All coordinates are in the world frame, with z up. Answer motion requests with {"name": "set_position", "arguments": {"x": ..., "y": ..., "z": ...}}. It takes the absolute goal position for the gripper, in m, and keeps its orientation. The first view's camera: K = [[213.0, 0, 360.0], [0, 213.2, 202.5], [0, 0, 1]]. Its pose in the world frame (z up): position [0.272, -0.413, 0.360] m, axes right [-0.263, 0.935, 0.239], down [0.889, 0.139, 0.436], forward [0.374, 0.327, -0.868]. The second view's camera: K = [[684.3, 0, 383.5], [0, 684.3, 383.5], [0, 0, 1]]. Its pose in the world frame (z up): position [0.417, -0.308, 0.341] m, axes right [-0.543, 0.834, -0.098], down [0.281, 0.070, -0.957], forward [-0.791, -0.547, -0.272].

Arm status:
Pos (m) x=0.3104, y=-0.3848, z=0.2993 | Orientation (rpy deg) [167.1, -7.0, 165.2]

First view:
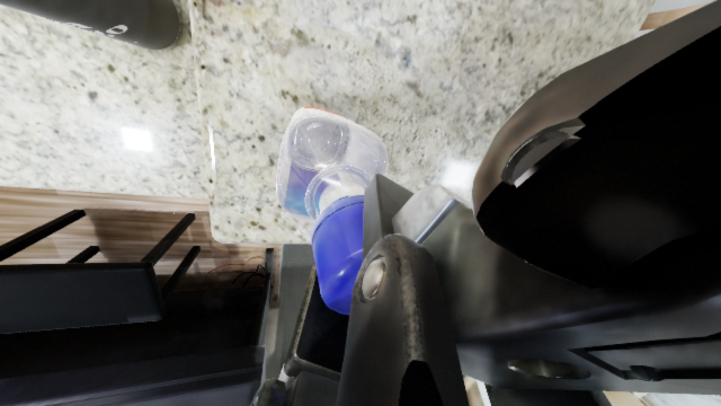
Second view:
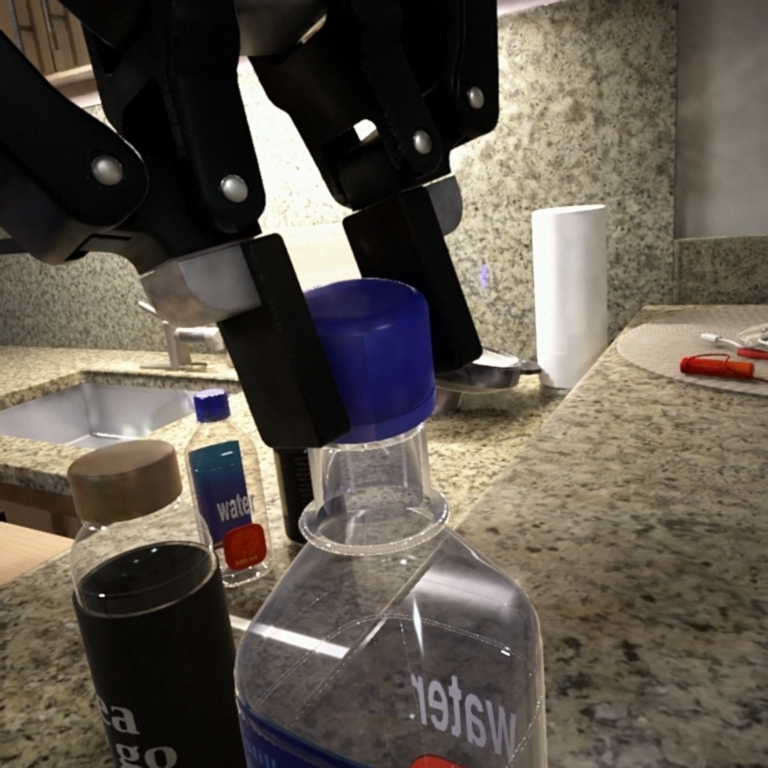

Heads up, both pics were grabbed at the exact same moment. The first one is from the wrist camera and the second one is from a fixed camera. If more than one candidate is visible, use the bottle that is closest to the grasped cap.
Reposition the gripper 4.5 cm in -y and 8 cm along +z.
{"name": "set_position", "arguments": {"x": 0.3104, "y": -0.4298, "z": 0.3793}}
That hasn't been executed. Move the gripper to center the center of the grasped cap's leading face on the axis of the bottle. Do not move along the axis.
{"name": "set_position", "arguments": {"x": 0.3100, "y": -0.3849, "z": 0.2993}}
